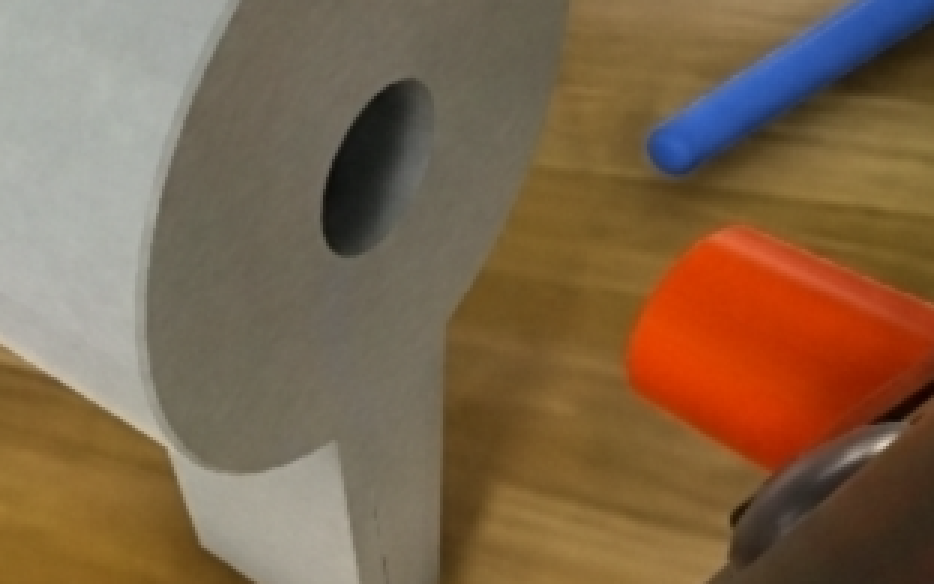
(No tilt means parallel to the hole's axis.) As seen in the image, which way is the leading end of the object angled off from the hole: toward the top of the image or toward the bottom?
top
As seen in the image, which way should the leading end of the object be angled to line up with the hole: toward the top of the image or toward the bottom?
bottom
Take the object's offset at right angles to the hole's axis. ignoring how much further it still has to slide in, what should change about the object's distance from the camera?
make it farther
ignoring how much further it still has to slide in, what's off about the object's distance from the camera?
it's too close
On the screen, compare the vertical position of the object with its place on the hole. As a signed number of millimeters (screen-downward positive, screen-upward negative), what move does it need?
-1.5 mm
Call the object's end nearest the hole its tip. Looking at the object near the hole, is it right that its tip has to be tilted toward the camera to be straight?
Yes
